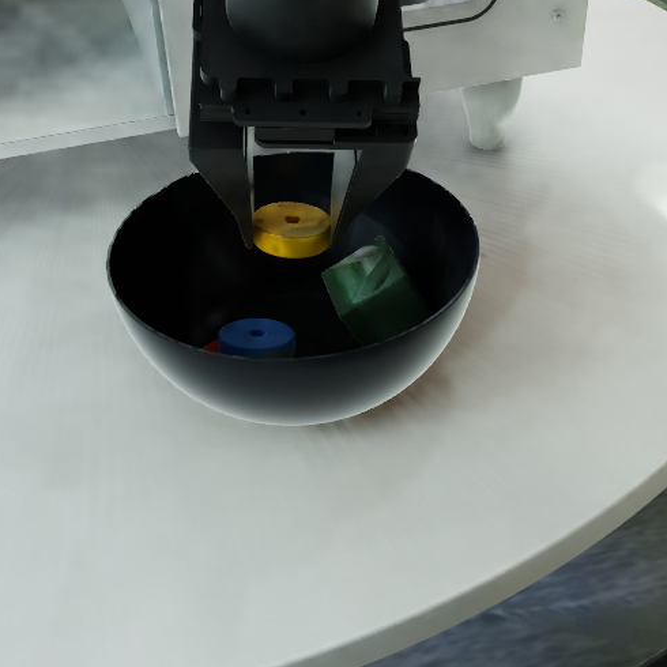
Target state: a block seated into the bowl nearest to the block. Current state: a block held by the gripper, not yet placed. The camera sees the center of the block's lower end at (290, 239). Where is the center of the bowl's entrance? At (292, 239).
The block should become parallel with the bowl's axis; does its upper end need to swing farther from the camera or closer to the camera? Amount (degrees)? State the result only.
closer, 4 deg

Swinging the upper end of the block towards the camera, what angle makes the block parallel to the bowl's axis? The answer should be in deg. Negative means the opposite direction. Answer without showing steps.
4

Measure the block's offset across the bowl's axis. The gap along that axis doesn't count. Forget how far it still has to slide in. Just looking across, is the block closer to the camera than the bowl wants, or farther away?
closer

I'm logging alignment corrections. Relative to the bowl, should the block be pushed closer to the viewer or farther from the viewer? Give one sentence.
It should be pushed farther from the viewer.
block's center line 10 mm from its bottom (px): (292, 219)
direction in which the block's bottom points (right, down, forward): [-0.07, 0.88, 0.48]
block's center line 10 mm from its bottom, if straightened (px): (289, 220)
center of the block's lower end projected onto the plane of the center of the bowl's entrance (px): (291, 249)
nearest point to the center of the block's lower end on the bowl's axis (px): (291, 229)
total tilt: 8 deg
